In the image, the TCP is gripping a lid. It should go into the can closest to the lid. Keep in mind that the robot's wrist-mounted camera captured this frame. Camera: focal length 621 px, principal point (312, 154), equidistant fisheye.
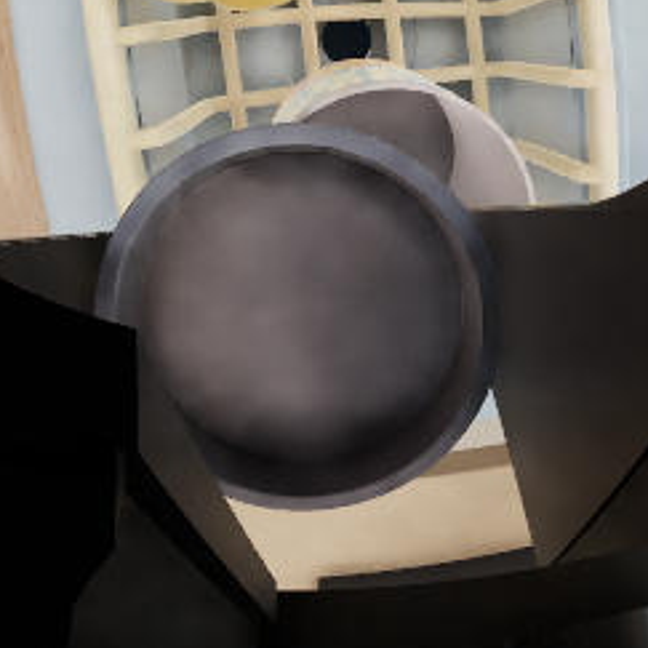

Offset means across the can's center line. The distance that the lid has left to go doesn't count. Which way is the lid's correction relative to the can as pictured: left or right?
Right
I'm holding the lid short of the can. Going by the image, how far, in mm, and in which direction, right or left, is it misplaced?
19.4 mm, left
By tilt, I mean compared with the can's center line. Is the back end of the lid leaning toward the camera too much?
Yes
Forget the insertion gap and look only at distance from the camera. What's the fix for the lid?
Move it toward the camera.
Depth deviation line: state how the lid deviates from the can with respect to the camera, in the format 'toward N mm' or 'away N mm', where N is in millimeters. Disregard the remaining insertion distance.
away 4.7 mm
